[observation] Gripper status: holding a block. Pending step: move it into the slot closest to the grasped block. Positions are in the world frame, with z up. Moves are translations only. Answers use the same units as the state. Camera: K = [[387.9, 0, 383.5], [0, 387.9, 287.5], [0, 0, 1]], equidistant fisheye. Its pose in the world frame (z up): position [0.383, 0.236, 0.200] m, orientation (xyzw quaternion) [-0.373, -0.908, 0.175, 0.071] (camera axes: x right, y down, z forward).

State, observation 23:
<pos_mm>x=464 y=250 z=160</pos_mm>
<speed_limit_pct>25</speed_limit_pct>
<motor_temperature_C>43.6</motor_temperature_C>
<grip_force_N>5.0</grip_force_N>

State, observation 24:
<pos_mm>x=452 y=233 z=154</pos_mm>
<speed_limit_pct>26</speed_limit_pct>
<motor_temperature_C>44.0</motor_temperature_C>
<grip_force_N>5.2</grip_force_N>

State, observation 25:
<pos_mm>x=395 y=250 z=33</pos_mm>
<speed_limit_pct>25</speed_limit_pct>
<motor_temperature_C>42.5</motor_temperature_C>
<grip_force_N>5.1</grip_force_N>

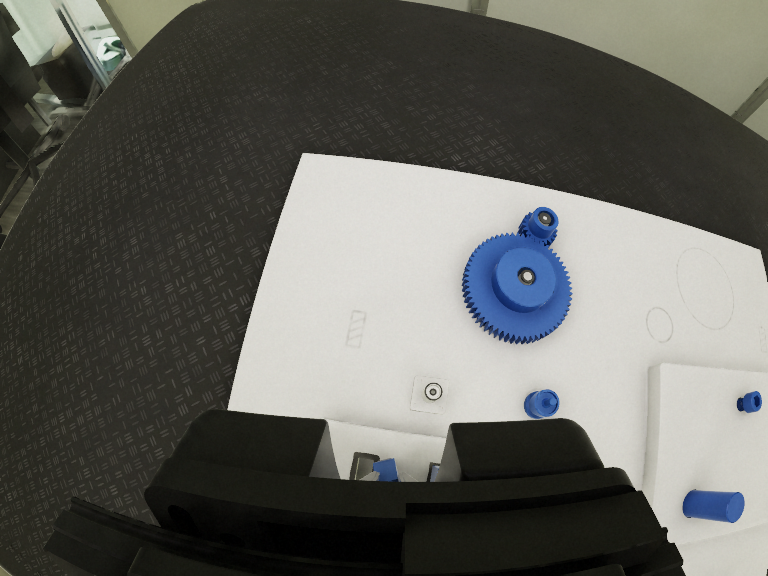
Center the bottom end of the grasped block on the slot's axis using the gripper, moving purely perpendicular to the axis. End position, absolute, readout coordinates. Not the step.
x=404 y=242 z=33
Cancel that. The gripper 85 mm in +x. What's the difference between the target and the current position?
x=85 y=0 z=0
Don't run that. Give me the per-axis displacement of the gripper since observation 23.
x=-69 y=0 z=-127
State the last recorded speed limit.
25%
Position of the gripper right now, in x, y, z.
x=395 y=250 z=33
